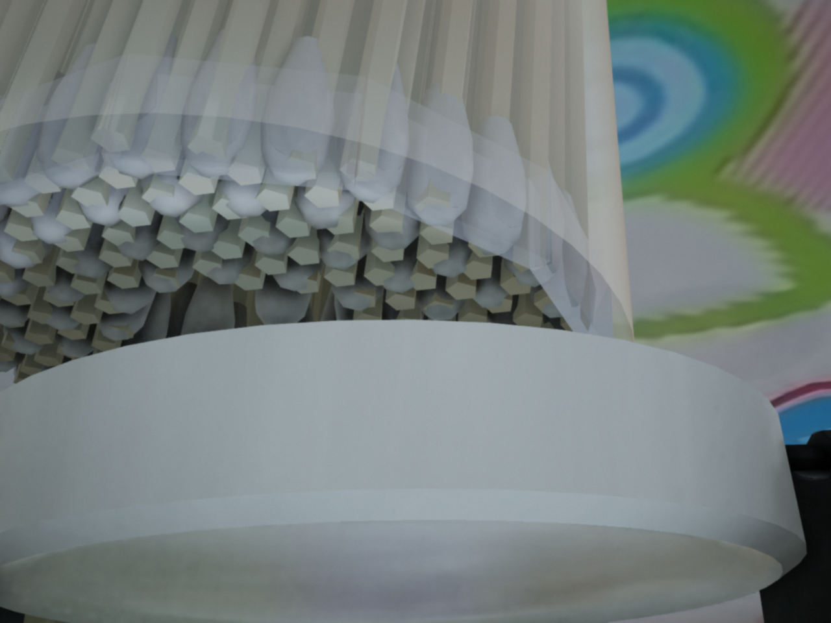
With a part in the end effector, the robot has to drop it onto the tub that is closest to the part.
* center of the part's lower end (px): (383, 469)
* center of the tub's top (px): (263, 373)
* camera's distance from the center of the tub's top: 7.1 cm
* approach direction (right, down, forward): [0.05, -0.87, 0.50]
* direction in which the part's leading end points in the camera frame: [-0.03, -0.91, 0.41]
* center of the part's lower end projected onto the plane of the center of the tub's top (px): (389, 395)
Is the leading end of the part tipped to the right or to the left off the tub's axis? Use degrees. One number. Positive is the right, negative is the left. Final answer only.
-5.5
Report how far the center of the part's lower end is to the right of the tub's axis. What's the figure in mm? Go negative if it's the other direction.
+9.5
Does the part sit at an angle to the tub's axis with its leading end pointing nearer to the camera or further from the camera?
nearer
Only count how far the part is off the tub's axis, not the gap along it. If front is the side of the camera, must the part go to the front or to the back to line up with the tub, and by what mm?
To the front, 1.4 mm.
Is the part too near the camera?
No
